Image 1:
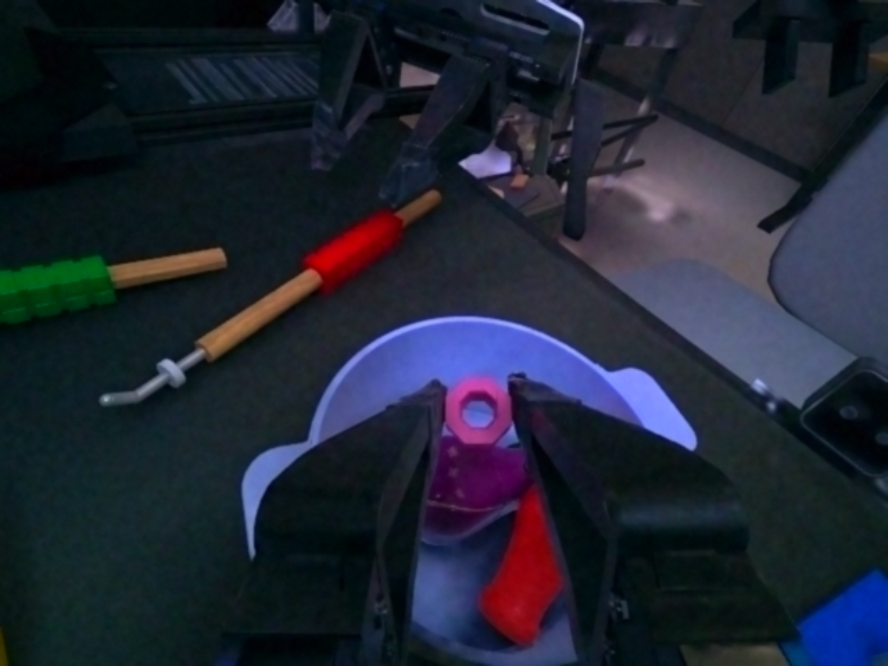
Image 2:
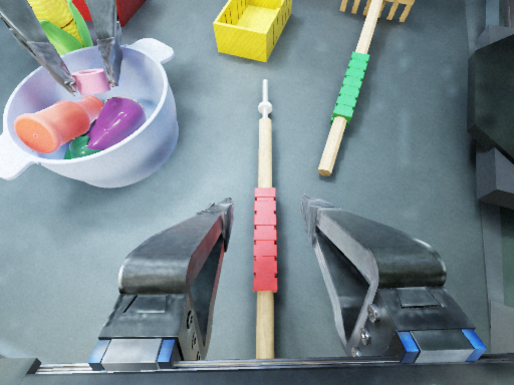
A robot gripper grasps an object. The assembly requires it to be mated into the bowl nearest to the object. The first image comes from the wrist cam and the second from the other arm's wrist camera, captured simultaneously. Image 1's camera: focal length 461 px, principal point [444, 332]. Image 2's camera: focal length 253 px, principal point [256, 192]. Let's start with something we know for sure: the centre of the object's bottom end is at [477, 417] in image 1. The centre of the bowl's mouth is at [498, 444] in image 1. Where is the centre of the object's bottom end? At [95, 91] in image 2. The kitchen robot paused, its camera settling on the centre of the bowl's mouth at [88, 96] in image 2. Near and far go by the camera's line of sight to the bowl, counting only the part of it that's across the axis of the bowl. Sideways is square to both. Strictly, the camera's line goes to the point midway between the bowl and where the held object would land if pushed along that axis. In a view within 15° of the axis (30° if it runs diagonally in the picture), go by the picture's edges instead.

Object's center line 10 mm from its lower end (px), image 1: [478, 411]
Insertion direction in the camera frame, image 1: [-0.19, 0.68, 0.71]
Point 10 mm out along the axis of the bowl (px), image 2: [79, 85]
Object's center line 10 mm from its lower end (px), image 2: [90, 76]
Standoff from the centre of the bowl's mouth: 5.8 mm
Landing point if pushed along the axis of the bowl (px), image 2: [100, 97]
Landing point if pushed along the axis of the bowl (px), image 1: [473, 426]
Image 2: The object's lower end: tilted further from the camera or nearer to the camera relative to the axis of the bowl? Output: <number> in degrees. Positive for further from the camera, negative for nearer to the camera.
-22.6
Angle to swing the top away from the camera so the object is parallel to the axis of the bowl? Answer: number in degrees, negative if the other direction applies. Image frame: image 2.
-22.6
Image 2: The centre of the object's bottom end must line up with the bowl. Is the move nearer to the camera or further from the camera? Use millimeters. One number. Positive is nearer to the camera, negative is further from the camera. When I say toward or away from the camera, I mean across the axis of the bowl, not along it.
-7.4
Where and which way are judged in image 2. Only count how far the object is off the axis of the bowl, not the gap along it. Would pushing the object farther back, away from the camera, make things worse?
No
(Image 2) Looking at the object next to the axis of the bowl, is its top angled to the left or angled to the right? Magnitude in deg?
Right, 17.6°
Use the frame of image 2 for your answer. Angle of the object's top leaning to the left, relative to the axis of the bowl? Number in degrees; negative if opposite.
-17.6
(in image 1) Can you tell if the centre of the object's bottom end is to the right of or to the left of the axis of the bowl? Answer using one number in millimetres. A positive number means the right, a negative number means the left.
-9.8
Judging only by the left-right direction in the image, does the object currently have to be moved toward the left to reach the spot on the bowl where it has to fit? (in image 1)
No
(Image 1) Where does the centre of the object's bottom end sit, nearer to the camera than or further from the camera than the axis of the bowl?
Further
